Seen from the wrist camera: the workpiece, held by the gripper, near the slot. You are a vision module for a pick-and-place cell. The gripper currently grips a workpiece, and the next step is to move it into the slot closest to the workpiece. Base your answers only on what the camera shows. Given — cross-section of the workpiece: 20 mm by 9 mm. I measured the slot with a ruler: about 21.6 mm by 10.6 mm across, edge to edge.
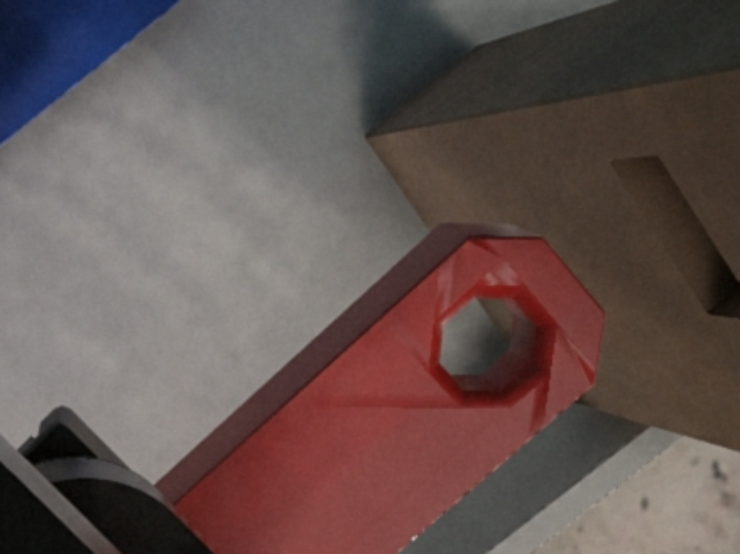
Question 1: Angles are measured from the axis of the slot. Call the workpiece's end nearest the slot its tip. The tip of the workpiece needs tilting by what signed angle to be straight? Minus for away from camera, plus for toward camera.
-9°
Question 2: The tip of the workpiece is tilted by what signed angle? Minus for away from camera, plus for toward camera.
+9°
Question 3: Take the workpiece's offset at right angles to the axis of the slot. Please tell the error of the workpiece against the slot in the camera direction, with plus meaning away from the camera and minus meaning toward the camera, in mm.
-15.3 mm
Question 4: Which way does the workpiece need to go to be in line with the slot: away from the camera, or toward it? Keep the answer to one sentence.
It needs to go away from the camera.
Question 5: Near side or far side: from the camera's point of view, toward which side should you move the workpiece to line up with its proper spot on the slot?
Far side
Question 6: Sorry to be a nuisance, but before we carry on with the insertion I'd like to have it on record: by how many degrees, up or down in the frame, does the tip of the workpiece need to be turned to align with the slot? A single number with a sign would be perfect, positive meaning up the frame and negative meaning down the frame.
-3°
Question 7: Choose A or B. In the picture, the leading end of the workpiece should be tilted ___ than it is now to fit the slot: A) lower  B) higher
A
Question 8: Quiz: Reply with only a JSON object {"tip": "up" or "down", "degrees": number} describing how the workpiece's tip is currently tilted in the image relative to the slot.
{"tip": "up", "degrees": 3}
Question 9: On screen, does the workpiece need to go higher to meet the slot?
No
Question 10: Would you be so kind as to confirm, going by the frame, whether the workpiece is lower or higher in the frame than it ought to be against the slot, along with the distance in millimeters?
Higher, 5.8 mm
